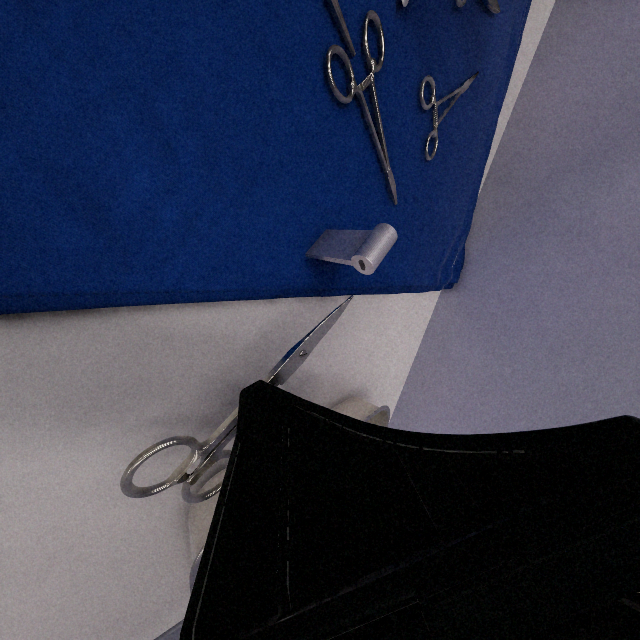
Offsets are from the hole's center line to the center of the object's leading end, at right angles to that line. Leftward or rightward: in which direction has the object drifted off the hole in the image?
Rightward
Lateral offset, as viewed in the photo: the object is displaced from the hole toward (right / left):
Right
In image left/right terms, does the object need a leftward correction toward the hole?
Yes
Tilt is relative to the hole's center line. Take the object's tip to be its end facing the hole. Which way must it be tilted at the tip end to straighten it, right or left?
left
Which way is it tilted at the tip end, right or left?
right
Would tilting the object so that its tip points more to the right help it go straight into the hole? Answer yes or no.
no
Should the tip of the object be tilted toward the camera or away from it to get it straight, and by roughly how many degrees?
Away from the camera, 2°
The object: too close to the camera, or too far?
Too close
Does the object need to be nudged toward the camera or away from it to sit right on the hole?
Away from it
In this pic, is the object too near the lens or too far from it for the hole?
Too near
